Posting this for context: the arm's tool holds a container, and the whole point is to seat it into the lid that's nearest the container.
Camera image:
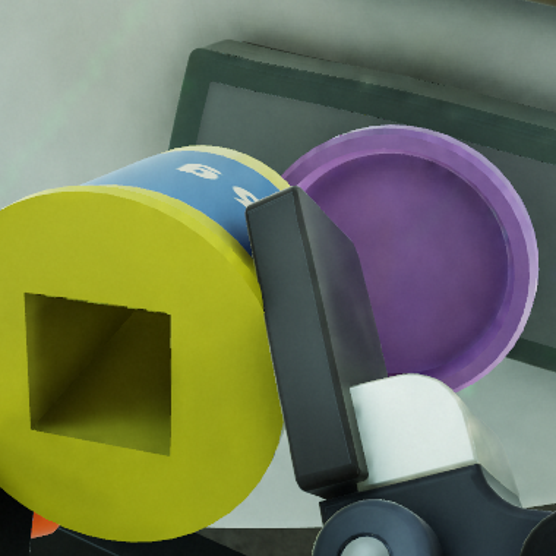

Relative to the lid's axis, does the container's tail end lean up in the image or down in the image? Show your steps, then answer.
Leading end at [209, 254]
30 mm back along its center line: [150, 330]
If it were straight, that would be at [133, 311]
The difference has a component of 16.2 px down in the image
At about 6.78 px/mm, that's 16.2 / 6.78 = 2.4 mm
Its tail end leans asin(2.4 / 30) = 5° that way, so its leading end points up in the image
So: down

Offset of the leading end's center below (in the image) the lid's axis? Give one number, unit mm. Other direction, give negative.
-6.7

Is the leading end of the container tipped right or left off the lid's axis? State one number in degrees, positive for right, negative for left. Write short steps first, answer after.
Leading end at [209, 254]
30 mm back along its center line: [150, 330]
If it were straight, that would be at [133, 311]
The difference has a component of 16.4 px right
At about 6.64 px/mm, that's 16.4 / 6.64 = 2.5 mm
Its tail end leans asin(2.5 / 30) = 5° that way, so its leading end points left
So: -5

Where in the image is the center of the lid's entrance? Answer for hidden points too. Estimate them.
[385, 272]

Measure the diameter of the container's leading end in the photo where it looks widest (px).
226

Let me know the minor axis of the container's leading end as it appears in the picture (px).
206

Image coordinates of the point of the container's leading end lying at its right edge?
[325, 265]

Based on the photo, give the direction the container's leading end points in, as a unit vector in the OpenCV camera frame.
[0.32, -0.32, 0.89]

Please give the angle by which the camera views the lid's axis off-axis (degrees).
20

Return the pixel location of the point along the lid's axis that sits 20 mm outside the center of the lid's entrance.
[361, 307]

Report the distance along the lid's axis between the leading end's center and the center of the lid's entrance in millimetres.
23.2 mm

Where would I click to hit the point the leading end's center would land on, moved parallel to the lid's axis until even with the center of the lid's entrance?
[253, 222]
